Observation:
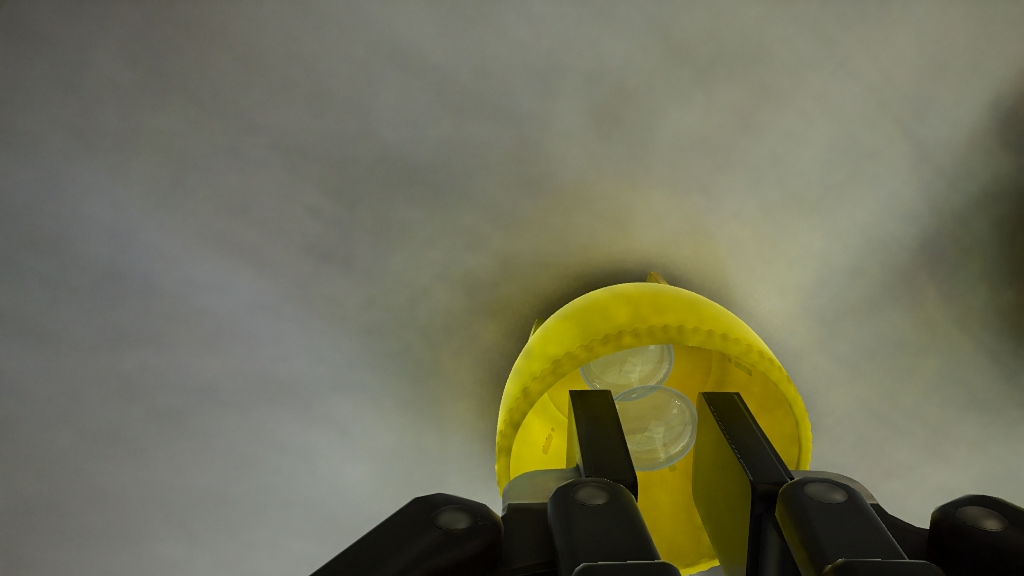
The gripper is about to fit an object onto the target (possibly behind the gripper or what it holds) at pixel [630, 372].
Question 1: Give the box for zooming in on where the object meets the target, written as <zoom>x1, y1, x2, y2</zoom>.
<zoom>550, 270, 800, 520</zoom>
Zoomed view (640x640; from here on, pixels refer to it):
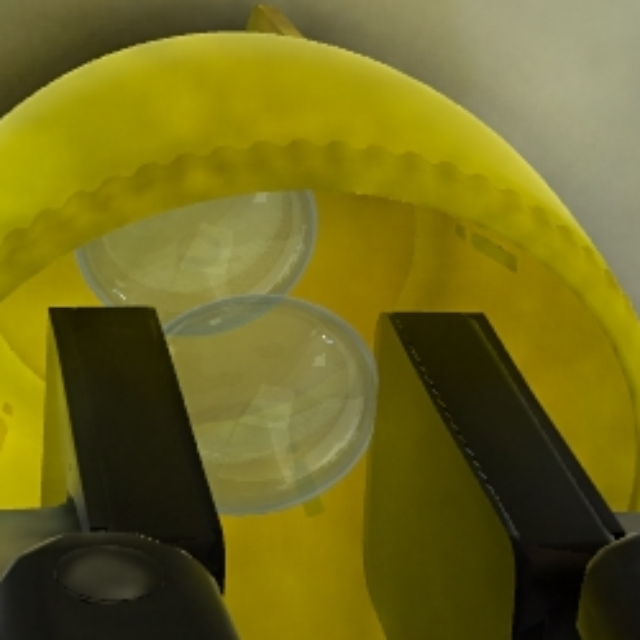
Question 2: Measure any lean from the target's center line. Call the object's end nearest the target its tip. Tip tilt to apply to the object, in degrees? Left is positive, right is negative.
+3.6°
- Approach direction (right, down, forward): [-0.04, -0.48, 0.88]
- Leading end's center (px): (243, 379)
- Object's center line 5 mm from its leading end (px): (253, 431)
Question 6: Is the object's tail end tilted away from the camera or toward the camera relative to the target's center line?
Away
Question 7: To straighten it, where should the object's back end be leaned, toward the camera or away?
It should be leaned toward the camera.
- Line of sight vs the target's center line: 35.2°
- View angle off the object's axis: 46.9°
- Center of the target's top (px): (204, 263)
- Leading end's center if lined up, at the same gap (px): (244, 407)
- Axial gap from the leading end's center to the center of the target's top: 18.7 mm
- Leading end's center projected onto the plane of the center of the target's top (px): (203, 237)
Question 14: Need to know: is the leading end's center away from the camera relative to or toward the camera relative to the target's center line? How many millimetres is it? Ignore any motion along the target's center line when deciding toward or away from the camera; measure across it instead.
2.5 mm toward
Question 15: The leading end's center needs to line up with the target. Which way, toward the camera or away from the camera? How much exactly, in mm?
2.5 mm away
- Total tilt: 9.4°
